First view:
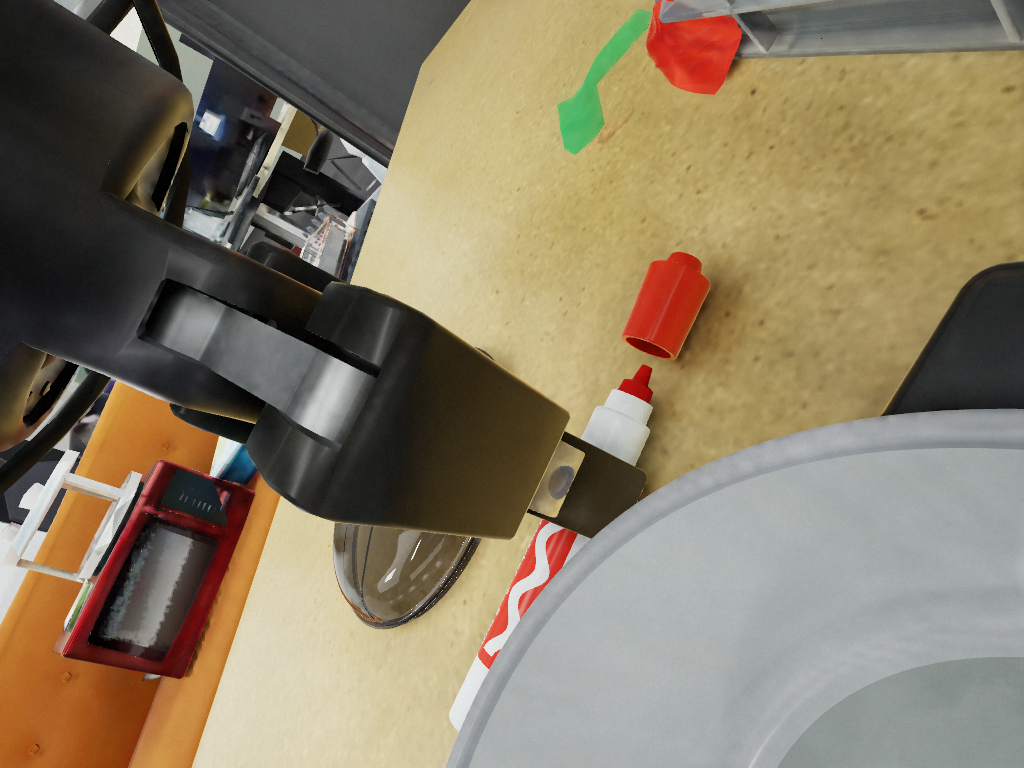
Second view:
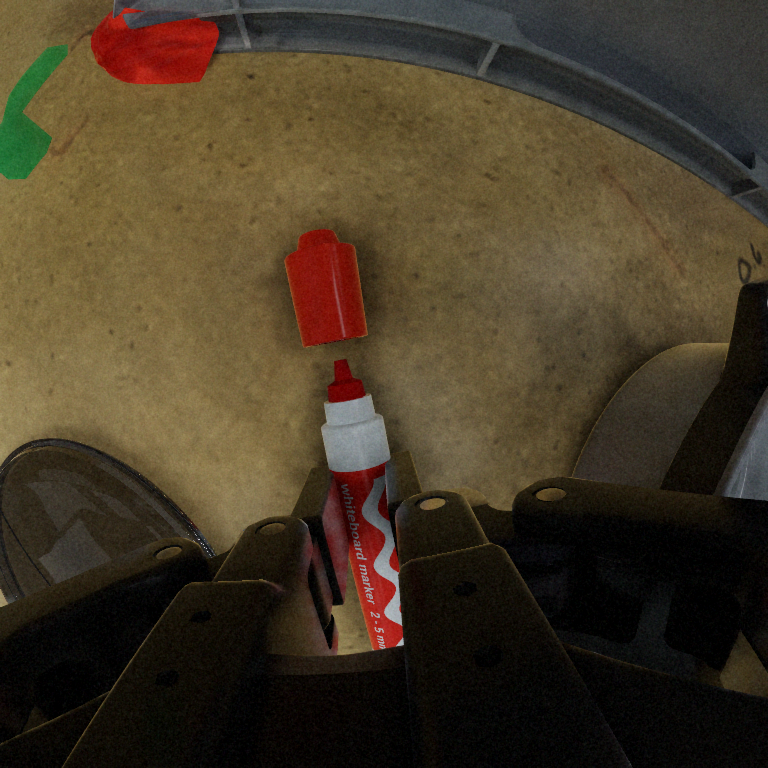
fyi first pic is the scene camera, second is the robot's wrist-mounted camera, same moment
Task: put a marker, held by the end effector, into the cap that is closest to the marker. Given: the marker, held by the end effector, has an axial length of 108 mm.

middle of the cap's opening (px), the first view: (648, 347)
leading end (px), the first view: (647, 366)
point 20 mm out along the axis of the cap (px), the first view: (619, 412)
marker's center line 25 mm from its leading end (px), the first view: (609, 447)
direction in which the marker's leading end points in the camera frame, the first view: [0.43, -0.90, 0.08]
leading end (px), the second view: (340, 359)
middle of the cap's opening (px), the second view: (335, 341)
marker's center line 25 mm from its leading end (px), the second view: (358, 454)
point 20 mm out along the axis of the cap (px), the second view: (351, 419)
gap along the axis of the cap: 4.8 mm
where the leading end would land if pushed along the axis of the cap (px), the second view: (336, 341)
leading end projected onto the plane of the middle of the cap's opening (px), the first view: (653, 351)
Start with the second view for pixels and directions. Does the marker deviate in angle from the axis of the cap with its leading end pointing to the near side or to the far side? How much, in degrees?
far side, 1 deg
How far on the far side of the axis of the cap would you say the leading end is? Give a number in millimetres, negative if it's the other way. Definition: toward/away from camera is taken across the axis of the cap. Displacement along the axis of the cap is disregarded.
2.3
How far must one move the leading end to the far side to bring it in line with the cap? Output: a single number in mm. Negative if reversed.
-2.3
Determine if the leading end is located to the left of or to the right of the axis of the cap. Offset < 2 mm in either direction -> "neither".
neither
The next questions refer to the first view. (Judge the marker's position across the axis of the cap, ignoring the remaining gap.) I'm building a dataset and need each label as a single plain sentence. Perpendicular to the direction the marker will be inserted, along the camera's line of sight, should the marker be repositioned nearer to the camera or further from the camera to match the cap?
It should be repositioned nearer to the camera.
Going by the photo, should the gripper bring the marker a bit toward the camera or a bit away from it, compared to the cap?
A bit toward the camera, 1.4 mm.
